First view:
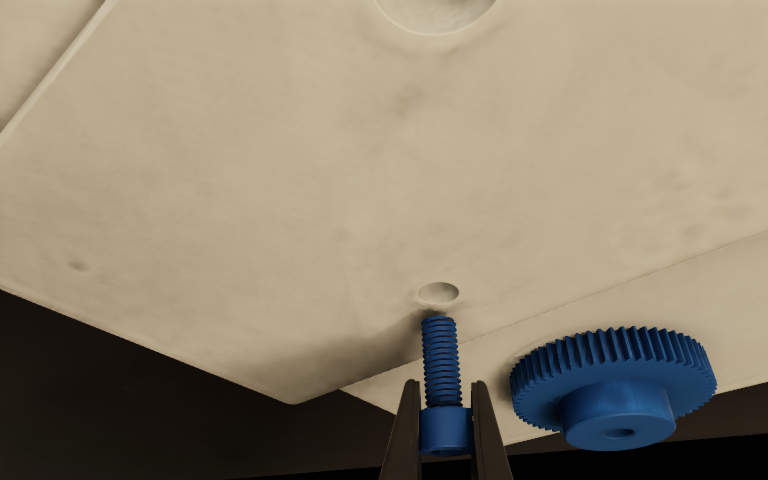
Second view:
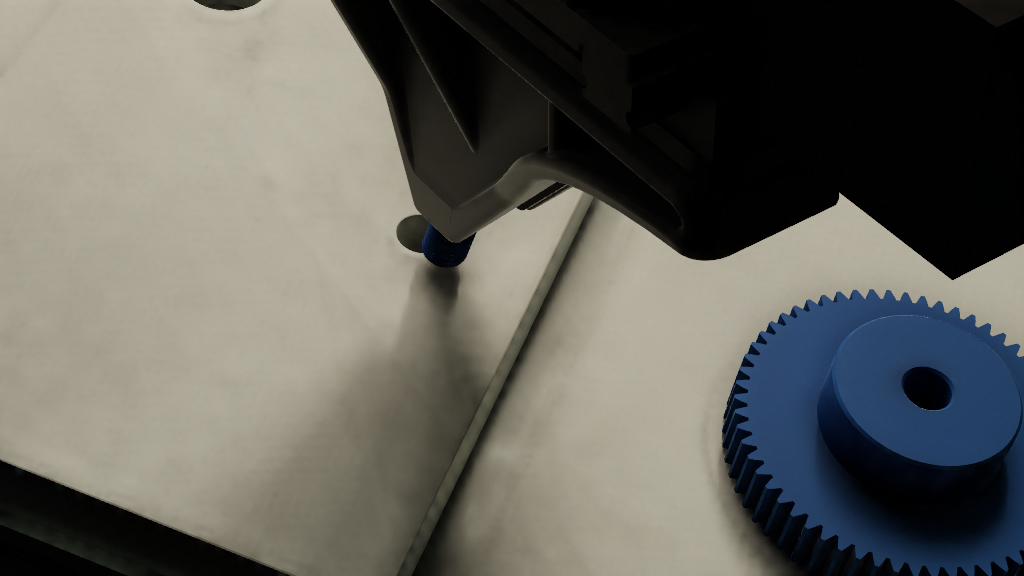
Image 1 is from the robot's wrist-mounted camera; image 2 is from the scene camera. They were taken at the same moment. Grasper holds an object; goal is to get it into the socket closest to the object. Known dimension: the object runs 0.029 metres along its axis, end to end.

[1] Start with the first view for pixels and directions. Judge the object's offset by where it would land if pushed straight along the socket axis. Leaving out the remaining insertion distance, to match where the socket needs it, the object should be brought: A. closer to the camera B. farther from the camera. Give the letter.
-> A
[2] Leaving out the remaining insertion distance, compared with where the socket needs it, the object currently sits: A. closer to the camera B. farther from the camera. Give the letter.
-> B
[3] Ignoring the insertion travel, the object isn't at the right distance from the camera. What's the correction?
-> Bring it closer to the camera.
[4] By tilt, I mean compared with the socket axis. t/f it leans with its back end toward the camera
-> false
